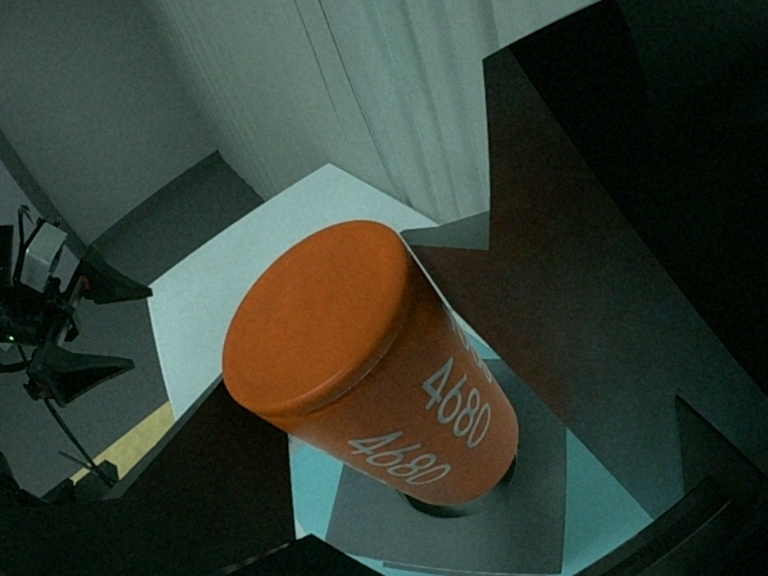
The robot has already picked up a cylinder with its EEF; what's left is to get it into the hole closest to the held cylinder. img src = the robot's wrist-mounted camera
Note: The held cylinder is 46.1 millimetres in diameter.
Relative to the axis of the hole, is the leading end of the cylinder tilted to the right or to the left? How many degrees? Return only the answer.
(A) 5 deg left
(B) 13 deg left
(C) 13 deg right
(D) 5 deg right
C
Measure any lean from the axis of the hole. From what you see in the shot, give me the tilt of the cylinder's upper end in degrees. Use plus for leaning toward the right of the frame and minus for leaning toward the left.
-13°
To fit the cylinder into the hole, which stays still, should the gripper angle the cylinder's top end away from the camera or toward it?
Angle the top end 5 degrees toward the camera.
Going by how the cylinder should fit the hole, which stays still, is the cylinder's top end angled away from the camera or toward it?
The top end is angled 5 degrees away from the camera.
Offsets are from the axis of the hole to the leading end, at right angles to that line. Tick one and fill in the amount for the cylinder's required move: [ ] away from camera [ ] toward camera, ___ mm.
Away from camera, 3.0 mm
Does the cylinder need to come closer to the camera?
No.
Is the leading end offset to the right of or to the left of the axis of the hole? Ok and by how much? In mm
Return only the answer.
Right, 2.1 mm
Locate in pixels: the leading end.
x=452, y=440
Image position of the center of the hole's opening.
x=452, y=455
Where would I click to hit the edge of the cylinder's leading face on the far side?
x=432, y=388
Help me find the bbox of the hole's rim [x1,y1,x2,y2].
[389, 398, 516, 517]
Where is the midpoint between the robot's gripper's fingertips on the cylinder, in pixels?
x=338, y=315
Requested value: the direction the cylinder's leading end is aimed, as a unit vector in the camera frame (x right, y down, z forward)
[0.49, 0.61, 0.62]
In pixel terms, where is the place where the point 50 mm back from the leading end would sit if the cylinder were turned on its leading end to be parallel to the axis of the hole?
x=424, y=367
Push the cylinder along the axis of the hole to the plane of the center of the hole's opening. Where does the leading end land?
x=459, y=460
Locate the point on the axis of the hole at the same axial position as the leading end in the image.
x=443, y=435
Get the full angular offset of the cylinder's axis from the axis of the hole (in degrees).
14 deg
